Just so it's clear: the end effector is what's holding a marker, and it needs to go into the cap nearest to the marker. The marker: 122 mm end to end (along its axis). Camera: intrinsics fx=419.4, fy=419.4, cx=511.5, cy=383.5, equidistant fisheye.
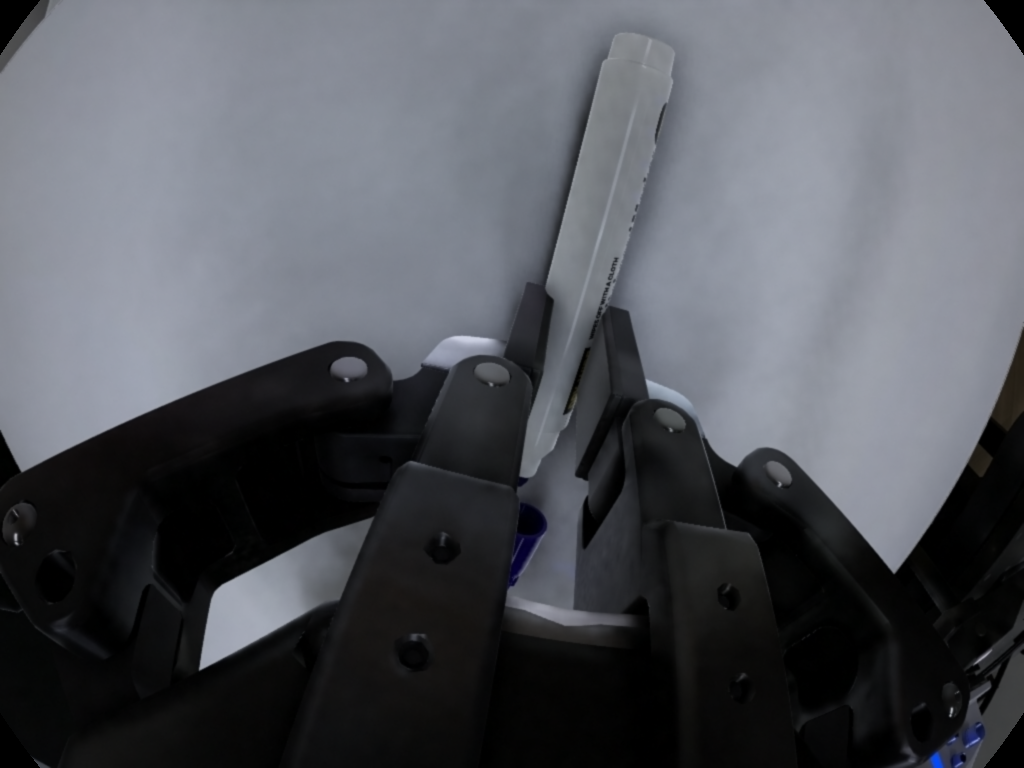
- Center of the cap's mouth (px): [524, 519]
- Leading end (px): [518, 485]
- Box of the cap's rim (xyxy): [504, 504, 543, 535]
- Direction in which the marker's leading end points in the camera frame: [-0.20, 0.82, 0.54]
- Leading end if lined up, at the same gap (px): [533, 498]
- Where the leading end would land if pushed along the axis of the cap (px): [510, 506]
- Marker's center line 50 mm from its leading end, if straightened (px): [574, 341]

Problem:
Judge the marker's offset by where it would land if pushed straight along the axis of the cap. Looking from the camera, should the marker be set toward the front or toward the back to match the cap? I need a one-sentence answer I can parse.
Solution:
It should be set toward the front.

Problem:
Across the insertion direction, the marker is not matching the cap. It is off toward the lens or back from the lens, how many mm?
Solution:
Back from the lens, 3.0 mm.

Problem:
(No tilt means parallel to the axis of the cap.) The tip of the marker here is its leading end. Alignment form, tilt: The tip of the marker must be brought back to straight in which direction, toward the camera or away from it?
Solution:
The tip must be brought back 5° toward the camera.

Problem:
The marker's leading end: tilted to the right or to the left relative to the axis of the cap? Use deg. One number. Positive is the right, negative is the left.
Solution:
3
